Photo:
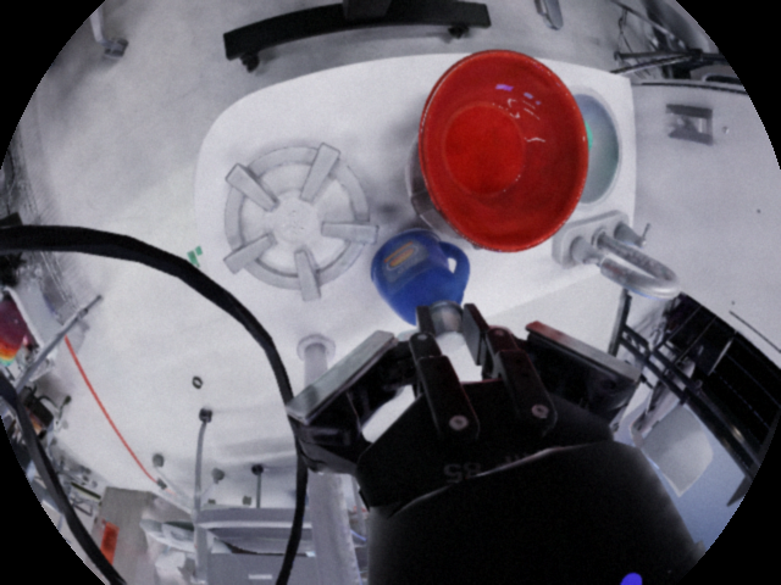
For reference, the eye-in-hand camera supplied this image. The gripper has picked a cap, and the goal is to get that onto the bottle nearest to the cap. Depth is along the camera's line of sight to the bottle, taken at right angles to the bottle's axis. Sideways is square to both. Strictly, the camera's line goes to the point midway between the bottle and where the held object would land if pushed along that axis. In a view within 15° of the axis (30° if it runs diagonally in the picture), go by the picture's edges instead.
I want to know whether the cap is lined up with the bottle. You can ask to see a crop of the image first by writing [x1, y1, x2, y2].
[370, 260, 500, 390]
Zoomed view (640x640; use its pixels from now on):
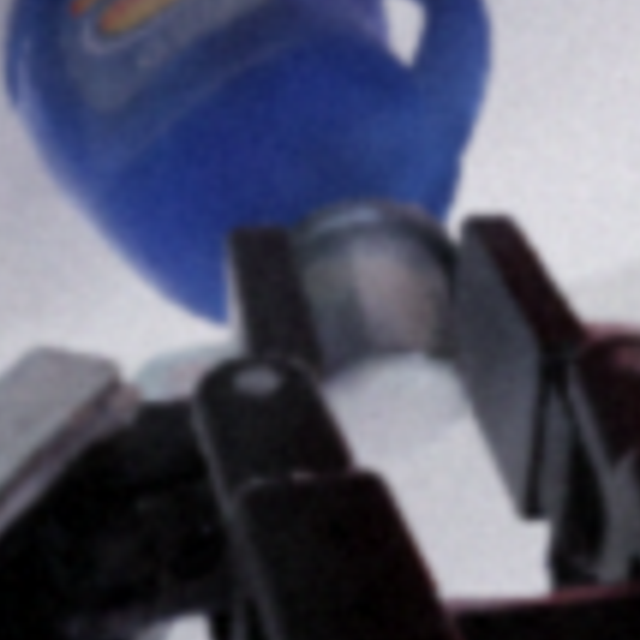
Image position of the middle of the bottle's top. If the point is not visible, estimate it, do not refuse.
(334, 243)
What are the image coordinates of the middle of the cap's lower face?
(360, 274)
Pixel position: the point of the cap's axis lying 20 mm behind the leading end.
(382, 386)
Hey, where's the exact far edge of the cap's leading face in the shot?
(402, 333)
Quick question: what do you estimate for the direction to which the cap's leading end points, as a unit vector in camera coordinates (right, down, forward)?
[0.01, -0.61, 0.79]
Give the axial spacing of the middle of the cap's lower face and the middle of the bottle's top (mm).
11 mm
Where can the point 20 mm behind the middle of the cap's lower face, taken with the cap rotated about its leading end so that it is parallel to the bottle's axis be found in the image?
(421, 362)
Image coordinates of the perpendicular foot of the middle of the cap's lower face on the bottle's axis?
(364, 287)
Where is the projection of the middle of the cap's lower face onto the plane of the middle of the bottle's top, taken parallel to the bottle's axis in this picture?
(330, 230)
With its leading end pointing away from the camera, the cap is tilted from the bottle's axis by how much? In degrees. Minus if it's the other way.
-1
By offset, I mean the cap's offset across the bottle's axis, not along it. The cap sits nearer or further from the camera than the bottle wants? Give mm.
Nearer, 2 mm.
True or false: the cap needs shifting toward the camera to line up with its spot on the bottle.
False
